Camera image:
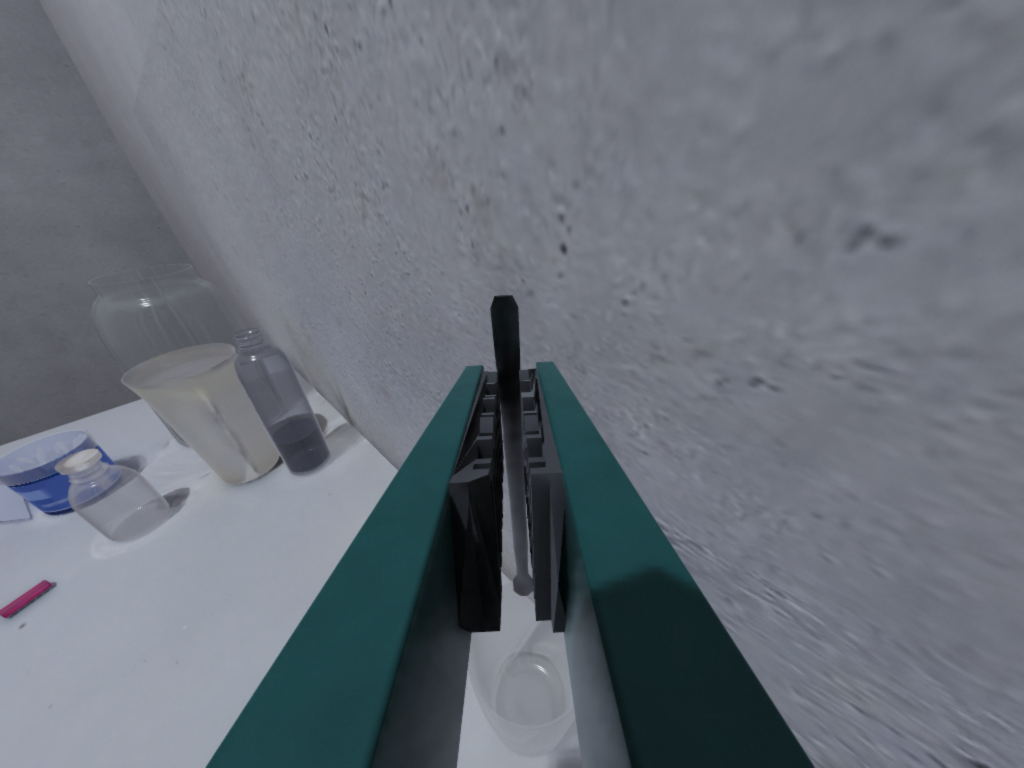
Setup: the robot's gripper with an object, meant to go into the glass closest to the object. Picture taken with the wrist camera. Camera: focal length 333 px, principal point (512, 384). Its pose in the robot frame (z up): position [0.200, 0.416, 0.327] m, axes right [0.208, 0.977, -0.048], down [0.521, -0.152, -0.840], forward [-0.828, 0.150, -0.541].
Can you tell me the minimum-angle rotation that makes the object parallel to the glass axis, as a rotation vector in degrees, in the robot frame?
[-1, -2, 0]

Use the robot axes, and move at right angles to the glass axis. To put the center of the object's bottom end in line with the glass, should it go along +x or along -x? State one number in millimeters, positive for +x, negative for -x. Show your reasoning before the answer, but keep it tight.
Move right ≈ 0.9 mm, along [0.18, 0.98, 0.00]
Move to the far side ≈ 5.5 mm, along [-0.98, 0.18, 0.00]
x: 0.9 × 0.18 + 5.5 × -0.98 = -5.2 mm
Answer: -5.2

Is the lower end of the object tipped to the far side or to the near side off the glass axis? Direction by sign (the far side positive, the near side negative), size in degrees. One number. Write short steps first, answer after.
Lower end at (524, 594)
50 mm back along its center line: (519, 528)
If it were straight, that would be at (520, 524)
The difference has a component of 4.0 px to the near side
At about 2.55 px/mm, that's 4.0 / 2.55 = 1.6 mm
Its upper end leans asin(1.6 / 50) = 2° that way, so its lower end points to the far side
Answer: 2

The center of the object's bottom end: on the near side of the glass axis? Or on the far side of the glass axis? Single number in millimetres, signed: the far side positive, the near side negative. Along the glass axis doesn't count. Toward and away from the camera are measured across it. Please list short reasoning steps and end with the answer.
Lower end at (524, 594), glass at (528, 642)
Gap along the axis ≈ 64.4 mm
Pushed straight in, it lands at (527, 654)
Its miss has a component of 12.2 px to the near side
Scale that way ≈ 2.21 px/mm
Offset = 12.2 / 2.21 = 5.5 mm
Answer: -5.5

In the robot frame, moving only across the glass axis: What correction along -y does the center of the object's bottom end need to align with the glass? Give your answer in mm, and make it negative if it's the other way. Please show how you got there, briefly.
Move right ≈ 0.9 mm, along [0.18, 0.98, 0.00]
Move to the far side ≈ 5.5 mm, along [-0.98, 0.18, 0.00]
y: 0.9 × 0.98 + 5.5 × 0.18 = 1.9 mm
Answer: -1.9

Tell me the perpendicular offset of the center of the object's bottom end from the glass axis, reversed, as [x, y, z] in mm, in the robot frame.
[-5.3, 1.9, 0.0]

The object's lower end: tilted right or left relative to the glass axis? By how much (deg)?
0 deg
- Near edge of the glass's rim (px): (532, 725)
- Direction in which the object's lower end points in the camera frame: [0.05, 0.82, 0.57]
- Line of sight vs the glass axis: 19 deg
